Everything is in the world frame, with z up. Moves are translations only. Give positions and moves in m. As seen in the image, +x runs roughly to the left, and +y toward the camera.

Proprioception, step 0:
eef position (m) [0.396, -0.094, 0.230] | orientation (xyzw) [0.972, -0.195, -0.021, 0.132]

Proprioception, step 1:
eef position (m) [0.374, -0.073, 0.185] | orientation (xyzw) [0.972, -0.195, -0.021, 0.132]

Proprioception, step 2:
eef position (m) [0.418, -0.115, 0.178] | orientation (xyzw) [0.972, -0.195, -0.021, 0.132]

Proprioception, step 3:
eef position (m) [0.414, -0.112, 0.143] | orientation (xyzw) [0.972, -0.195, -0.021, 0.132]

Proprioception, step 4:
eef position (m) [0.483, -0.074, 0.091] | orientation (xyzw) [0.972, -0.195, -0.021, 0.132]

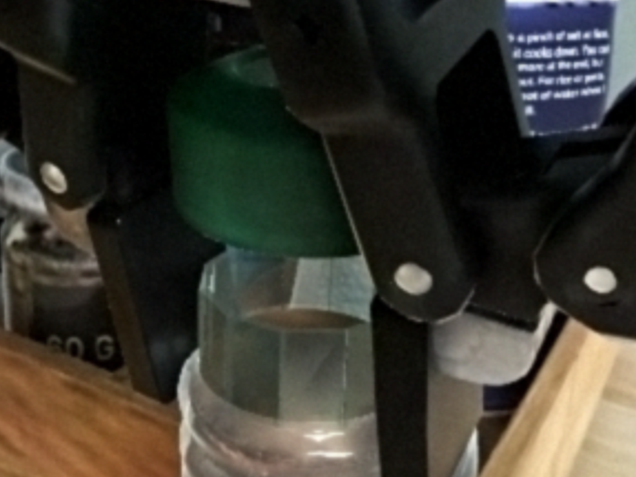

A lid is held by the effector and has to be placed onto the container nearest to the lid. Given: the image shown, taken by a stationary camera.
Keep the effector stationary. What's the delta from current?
[0.000, 0.000, 0.000]
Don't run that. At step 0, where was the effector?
[0.396, -0.094, 0.230]
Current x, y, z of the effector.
[0.483, -0.074, 0.091]
